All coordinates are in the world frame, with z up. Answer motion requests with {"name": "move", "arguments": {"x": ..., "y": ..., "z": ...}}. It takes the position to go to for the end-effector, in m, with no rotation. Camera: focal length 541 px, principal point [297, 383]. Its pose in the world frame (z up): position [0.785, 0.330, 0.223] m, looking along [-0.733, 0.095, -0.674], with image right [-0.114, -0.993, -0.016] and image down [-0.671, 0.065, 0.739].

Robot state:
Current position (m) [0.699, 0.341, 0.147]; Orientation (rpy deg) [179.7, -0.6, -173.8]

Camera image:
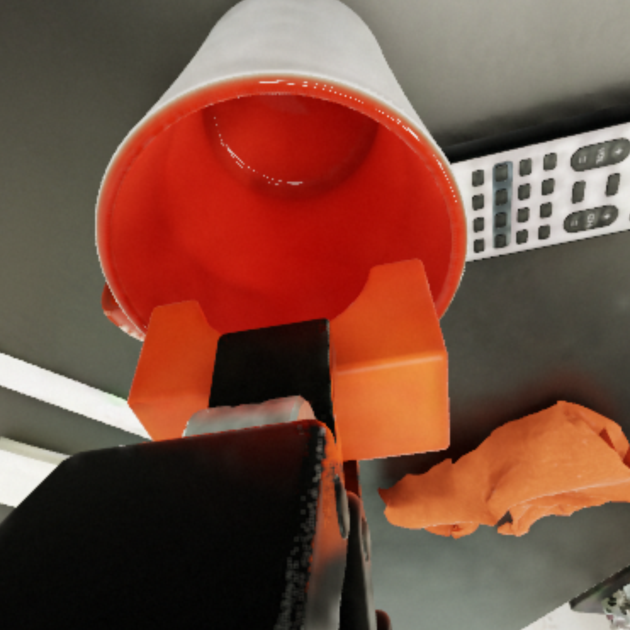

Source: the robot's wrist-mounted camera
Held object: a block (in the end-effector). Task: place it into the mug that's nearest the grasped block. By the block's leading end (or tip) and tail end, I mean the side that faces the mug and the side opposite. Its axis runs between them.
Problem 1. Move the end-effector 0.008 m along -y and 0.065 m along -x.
{"name": "move", "arguments": {"x": 0.634, "y": 0.333, "z": 0.147}}
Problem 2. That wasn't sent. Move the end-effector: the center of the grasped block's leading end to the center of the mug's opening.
{"name": "move", "arguments": {"x": 0.705, "y": 0.344, "z": 0.133}}
